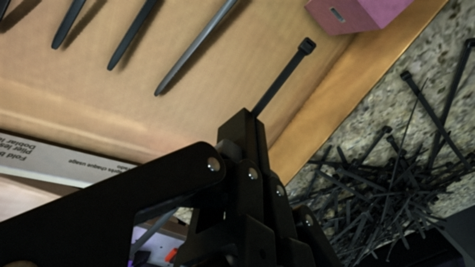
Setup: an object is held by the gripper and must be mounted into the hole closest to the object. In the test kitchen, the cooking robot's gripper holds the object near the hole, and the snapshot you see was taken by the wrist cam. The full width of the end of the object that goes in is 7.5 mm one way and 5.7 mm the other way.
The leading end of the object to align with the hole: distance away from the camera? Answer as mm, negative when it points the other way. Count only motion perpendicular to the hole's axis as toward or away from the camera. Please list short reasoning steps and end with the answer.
Leading end at x=311, y=41, hole at x=337, y=14
Gap along the axis ≈ 16.8 mm
Pushed straight in, it lands at x=337, y=14
Its miss has a component of 1.0 px nearer to the camera
Scale that way ≈ 0.62 px/mm
Offset = 1.0 / 0.62 = 1.6 mm
=> +1.6
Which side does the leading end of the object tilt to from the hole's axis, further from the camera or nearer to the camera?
further
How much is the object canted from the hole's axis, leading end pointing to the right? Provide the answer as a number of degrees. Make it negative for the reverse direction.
-4
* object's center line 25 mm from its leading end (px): x=278, y=79
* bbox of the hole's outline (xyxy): [329, 7, 345, 22]
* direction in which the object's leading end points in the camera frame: [0.64, -0.75, -0.16]
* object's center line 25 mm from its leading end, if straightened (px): x=275, y=76
